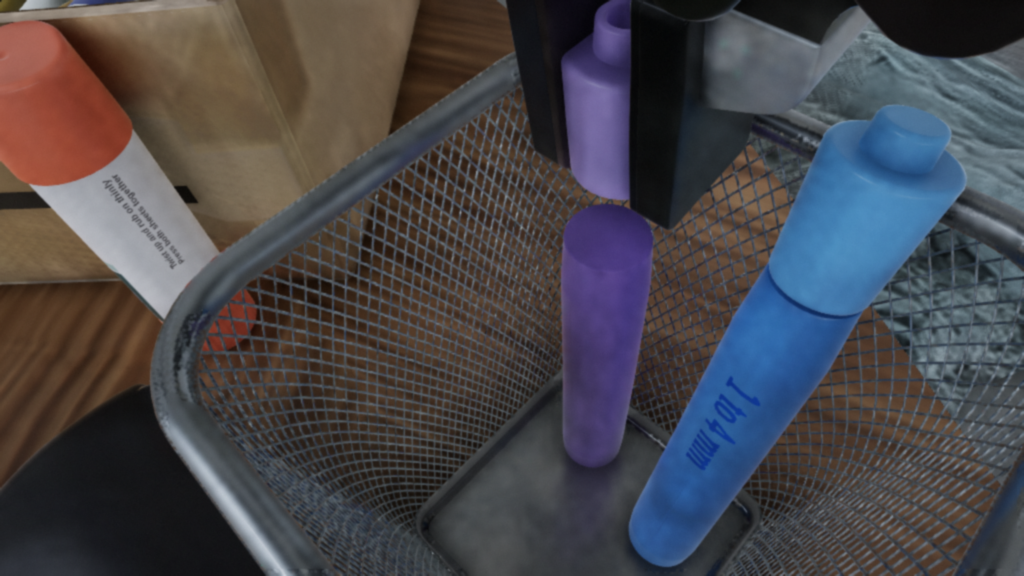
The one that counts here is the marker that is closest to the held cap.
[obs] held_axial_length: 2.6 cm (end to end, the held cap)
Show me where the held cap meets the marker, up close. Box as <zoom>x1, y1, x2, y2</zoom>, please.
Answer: <zoom>340, 0, 730, 390</zoom>
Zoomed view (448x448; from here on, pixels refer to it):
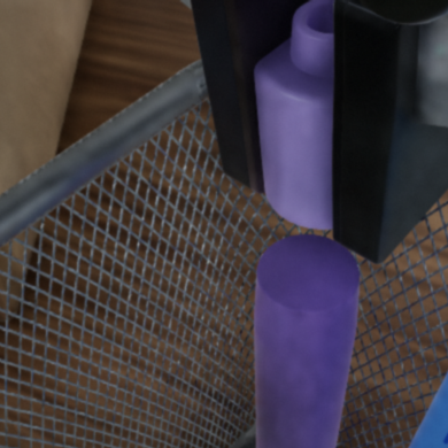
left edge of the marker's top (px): [256, 266]
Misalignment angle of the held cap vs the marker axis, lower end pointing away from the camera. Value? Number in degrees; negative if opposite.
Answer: -0.2
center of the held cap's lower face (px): [321, 190]
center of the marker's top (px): [308, 271]
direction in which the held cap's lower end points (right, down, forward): [0.08, 0.58, 0.81]
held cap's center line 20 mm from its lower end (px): [331, 64]
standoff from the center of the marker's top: 12.7 mm
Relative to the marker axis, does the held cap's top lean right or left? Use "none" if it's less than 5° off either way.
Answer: none
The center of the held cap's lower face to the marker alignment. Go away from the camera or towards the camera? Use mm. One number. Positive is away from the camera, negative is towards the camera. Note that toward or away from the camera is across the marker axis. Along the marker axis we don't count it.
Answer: -4.1
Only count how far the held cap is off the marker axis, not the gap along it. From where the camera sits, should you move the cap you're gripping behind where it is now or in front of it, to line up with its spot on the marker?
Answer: In front
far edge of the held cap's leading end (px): [325, 152]
